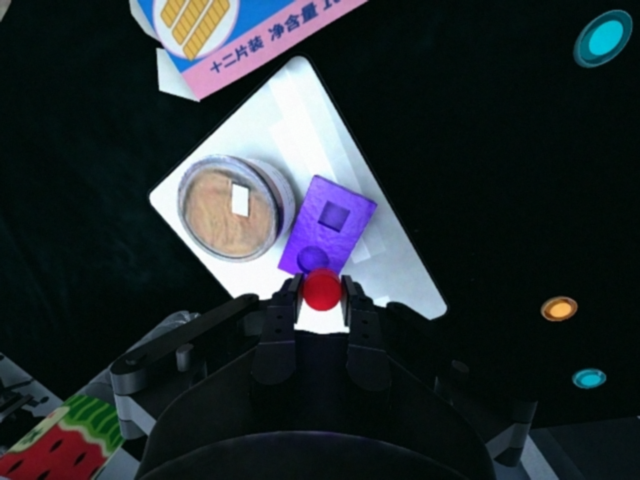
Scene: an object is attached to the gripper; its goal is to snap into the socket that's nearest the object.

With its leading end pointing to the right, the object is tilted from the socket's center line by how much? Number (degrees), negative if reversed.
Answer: -3
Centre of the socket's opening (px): (312, 261)
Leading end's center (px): (322, 285)
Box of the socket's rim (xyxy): [296, 245, 328, 275]
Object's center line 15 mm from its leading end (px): (322, 294)
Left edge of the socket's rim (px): (296, 256)
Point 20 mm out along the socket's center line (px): (308, 271)
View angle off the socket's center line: 28 degrees
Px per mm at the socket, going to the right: 1.0
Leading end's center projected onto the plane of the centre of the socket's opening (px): (326, 264)
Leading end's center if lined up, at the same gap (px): (305, 281)
